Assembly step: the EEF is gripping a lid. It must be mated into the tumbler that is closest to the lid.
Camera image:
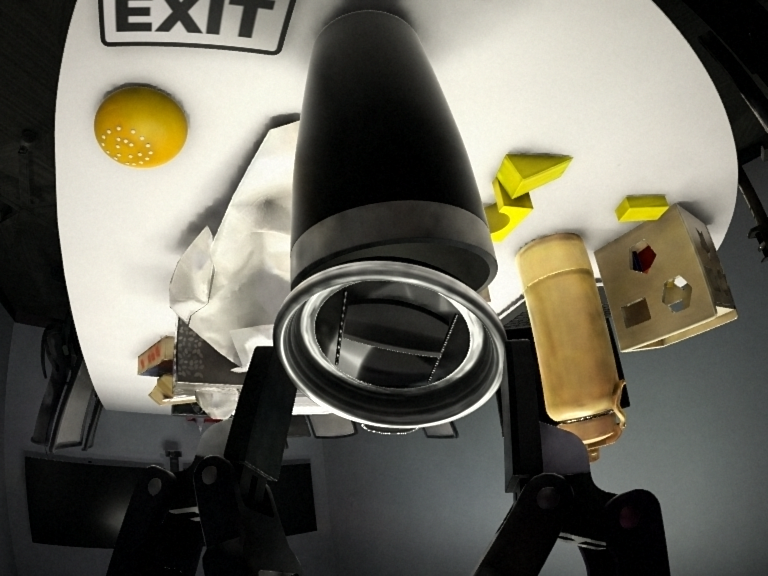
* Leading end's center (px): (391, 338)
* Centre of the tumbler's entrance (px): (395, 288)
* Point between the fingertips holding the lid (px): (391, 341)
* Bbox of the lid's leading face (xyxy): [293, 253, 494, 396]
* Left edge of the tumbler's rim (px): (301, 299)
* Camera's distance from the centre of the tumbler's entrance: 13.0 cm
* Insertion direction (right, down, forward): [-0.10, -0.93, 0.36]
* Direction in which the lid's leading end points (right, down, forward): [0.12, -0.62, 0.77]
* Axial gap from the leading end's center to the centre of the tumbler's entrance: 18.3 mm
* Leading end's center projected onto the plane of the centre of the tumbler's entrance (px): (385, 284)

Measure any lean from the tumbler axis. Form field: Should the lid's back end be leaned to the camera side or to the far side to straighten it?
The back end should be leaned 30.7° to the far side.

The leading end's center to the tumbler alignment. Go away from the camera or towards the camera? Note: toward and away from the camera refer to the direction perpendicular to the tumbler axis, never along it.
Away

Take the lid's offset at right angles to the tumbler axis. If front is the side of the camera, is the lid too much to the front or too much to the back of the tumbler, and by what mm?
Too much to the front, 4.6 mm.

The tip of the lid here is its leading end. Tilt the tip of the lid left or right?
Left

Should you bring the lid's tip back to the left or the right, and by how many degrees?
The left, 10.4°
